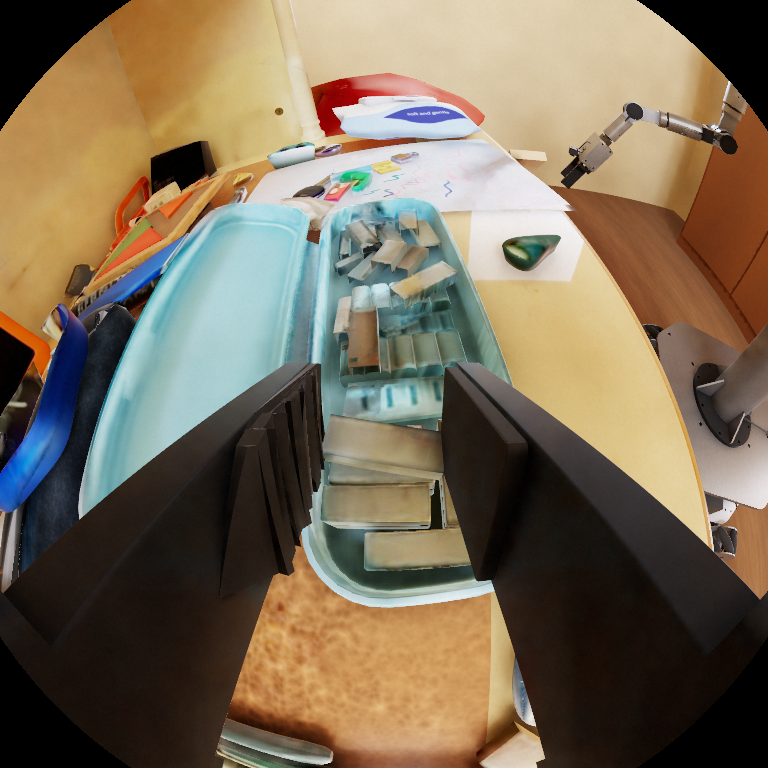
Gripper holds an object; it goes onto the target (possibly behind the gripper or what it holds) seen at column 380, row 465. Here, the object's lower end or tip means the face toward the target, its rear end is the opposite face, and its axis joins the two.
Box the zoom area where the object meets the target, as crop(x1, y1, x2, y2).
crop(260, 350, 460, 550)
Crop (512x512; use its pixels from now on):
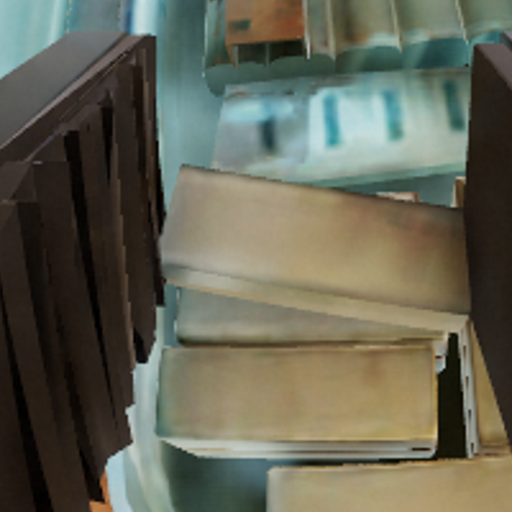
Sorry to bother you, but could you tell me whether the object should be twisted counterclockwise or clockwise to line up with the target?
Counterclockwise
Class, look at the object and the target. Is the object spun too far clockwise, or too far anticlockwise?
clockwise
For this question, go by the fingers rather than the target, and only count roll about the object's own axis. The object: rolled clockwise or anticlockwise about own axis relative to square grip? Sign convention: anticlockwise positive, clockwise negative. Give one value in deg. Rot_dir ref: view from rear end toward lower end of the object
-10
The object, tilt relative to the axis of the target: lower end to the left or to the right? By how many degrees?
7° left
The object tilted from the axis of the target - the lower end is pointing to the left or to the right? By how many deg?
7° left
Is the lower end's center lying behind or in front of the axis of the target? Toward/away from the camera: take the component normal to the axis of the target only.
behind
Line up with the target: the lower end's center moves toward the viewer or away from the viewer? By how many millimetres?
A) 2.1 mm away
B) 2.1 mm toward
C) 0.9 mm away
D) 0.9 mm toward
D
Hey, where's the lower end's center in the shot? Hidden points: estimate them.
x=318, y=260
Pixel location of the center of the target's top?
x=308, y=296
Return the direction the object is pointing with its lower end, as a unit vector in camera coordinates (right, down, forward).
[0.00, 0.56, 0.83]
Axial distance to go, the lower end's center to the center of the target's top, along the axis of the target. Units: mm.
8.0 mm
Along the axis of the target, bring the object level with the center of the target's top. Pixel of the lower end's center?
x=326, y=282
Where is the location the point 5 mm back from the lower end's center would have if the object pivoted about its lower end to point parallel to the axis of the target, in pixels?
x=313, y=244
